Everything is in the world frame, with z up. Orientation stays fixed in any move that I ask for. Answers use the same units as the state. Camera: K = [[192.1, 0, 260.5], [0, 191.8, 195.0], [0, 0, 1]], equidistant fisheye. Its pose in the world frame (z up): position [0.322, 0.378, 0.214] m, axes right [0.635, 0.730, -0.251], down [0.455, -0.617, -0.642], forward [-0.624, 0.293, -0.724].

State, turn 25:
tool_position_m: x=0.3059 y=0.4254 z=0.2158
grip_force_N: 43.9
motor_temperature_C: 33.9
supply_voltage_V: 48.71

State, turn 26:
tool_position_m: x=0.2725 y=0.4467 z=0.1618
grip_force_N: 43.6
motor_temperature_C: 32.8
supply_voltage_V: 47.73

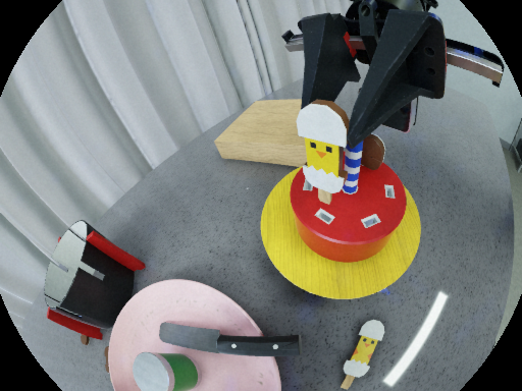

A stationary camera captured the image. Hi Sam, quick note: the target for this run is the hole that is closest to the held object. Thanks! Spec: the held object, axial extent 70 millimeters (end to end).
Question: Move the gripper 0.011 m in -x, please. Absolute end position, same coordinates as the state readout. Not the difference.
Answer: x=0.2615 y=0.4467 z=0.1618
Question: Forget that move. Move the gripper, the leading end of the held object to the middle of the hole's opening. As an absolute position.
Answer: x=0.2723 y=0.4470 z=0.1442
